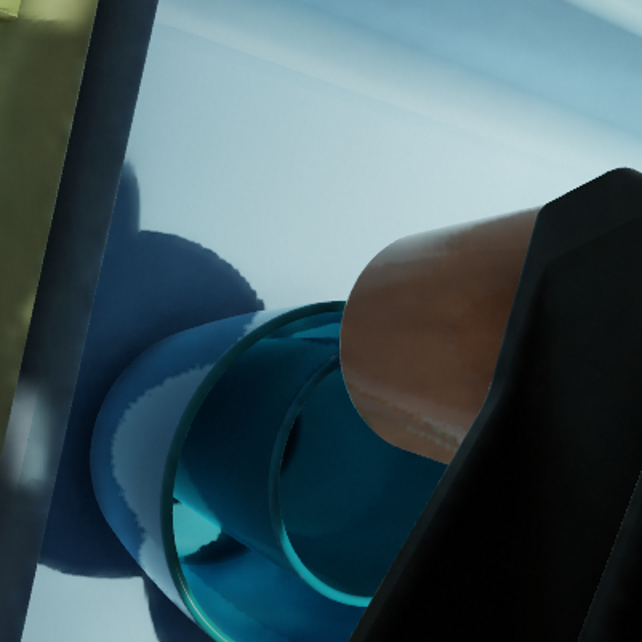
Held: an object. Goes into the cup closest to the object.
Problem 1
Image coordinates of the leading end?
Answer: (427, 342)
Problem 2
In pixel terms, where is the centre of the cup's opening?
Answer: (392, 471)
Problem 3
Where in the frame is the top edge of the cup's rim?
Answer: (421, 348)
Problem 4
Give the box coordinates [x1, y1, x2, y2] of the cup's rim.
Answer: [281, 346, 490, 597]
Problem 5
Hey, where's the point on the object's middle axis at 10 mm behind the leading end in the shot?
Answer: (474, 344)
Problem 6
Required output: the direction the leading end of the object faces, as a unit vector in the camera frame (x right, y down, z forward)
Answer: [-0.72, -0.01, 0.69]
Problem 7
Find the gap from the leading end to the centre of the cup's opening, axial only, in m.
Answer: 0.0160
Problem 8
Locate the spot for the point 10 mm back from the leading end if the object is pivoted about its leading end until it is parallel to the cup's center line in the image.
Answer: (472, 349)
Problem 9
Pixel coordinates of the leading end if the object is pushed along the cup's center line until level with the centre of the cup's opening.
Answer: (361, 331)
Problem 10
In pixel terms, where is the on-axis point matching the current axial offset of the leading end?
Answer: (458, 490)
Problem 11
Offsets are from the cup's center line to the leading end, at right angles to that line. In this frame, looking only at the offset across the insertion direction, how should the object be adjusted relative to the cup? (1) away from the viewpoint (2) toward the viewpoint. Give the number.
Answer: 1
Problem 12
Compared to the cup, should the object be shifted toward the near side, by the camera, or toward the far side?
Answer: Toward the far side, 11.2 mm.
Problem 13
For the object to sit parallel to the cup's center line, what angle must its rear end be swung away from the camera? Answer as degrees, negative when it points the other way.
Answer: -1
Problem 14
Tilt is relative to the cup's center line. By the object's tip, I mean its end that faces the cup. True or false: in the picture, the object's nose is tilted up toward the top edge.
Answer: False
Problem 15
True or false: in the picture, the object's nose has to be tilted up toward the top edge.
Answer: True
